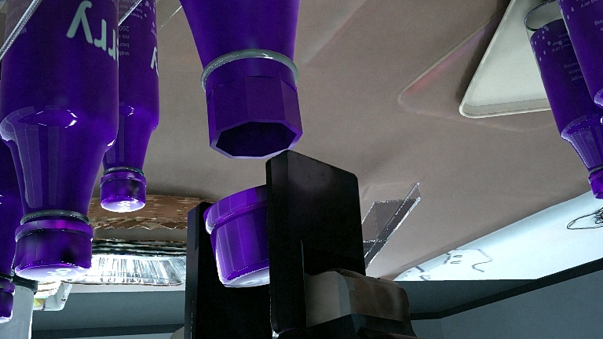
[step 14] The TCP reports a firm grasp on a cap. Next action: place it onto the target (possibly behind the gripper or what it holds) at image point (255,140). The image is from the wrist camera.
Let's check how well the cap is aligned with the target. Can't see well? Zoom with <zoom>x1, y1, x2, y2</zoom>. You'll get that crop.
<zoom>160, 40, 370, 250</zoom>
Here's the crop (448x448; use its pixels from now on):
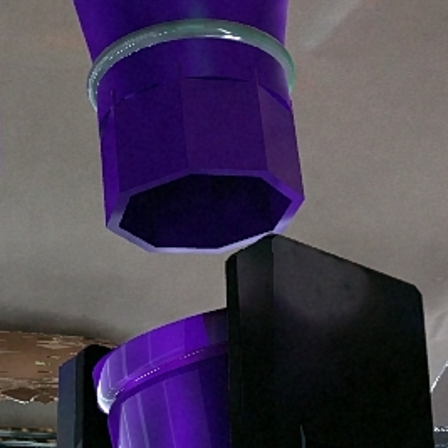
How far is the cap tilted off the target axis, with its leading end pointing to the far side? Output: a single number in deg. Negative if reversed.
-4
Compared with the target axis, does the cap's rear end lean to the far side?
yes
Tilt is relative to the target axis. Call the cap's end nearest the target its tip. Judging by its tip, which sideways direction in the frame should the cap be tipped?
Right
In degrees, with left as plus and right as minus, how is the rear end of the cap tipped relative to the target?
-8°
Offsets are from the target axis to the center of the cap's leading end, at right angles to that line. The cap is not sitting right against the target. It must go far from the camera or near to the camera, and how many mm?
Far from the camera, by 2.2 mm.
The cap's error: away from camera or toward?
Toward the camera.
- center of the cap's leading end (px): [220, 347]
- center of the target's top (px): [204, 214]
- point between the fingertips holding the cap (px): [229, 326]
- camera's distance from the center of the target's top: 15.1 cm
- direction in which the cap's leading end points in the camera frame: [-0.25, -0.92, 0.30]
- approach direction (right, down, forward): [-0.12, -0.91, 0.39]
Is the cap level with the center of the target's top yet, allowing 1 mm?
no
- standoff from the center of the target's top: 18.1 mm
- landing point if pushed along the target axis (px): [205, 205]
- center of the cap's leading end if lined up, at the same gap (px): [219, 354]
